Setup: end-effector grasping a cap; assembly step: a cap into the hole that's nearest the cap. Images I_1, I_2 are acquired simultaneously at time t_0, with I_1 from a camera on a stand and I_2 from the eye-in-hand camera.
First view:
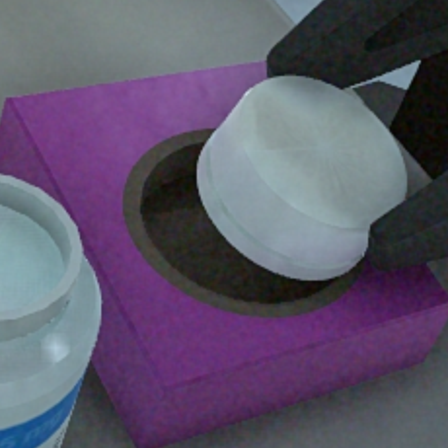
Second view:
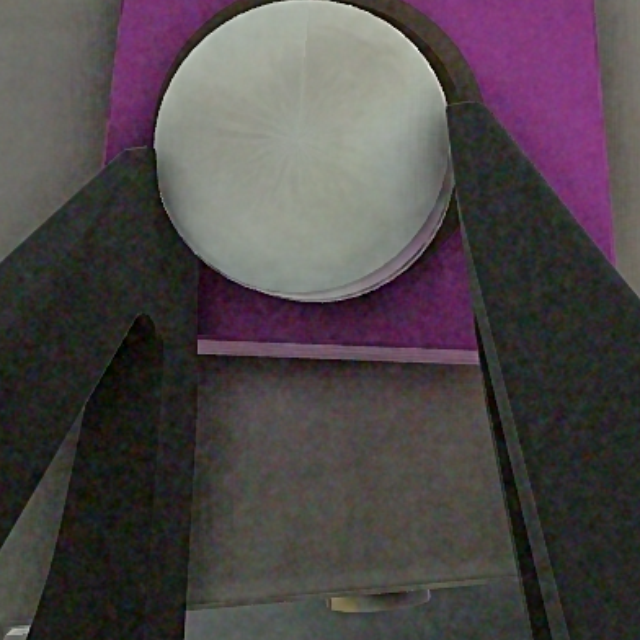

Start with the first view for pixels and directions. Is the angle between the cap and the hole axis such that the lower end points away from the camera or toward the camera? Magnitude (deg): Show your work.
Lower end at (285, 198)
10 mm back along its center line: (319, 157)
If it were straight, that would be at (305, 150)
The difference has a component of 0.2 px toward the camera
At about 4.83 px/mm, that's 0.2 / 4.83 = 0.0 mm
Its top leans asin(0.0 / 10) = 0° that way
Answer: 0°
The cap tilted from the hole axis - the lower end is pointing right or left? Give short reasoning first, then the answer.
Lower end at (285, 198)
10 mm back along its center line: (319, 157)
If it were straight, that would be at (305, 150)
The difference has a component of 14.9 px right
At about 7.24 px/mm, that's 14.9 / 7.24 = 2.1 mm
Its top leans asin(2.1 / 10) = 12° that way, so its lower end points left
Answer: left
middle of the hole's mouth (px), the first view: (248, 217)
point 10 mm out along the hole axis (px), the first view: (268, 169)
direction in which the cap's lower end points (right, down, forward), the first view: [-0.55, 0.62, 0.56]
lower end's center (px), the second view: (316, 164)
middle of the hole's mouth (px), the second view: (319, 127)
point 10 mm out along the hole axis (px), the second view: (320, 90)
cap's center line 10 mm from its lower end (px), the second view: (300, 145)
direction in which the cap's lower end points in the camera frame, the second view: [0.17, 0.19, 0.97]
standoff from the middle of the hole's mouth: 2.9 mm
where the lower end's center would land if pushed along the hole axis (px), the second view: (316, 172)
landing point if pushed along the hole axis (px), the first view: (280, 212)
